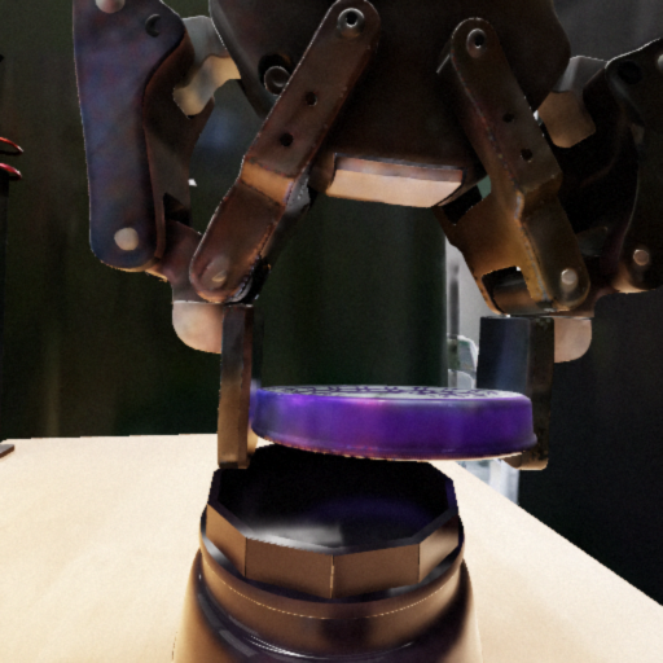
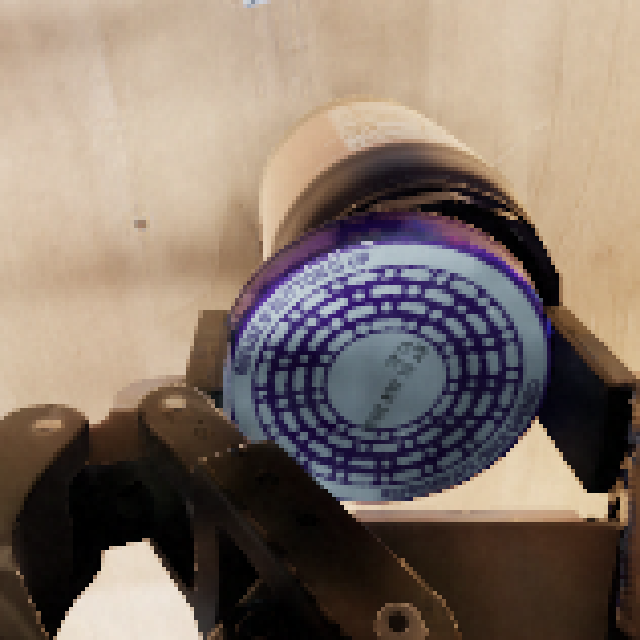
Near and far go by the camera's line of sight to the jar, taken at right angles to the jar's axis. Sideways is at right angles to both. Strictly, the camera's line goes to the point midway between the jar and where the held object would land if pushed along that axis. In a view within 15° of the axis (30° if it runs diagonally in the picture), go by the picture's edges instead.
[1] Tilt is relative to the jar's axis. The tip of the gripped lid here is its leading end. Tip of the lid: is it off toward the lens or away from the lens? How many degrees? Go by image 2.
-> Toward the lens, 7°
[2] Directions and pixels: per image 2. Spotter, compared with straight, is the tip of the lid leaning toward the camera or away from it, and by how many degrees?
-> Toward the camera, 7°
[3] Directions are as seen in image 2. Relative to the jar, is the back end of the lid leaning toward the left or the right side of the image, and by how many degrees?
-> Toward the left side, 3 degrees
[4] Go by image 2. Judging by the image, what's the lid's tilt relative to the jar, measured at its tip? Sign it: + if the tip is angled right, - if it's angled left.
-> 3°
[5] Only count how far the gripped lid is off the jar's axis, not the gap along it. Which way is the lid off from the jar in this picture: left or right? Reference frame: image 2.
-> left
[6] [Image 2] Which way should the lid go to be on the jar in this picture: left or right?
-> right
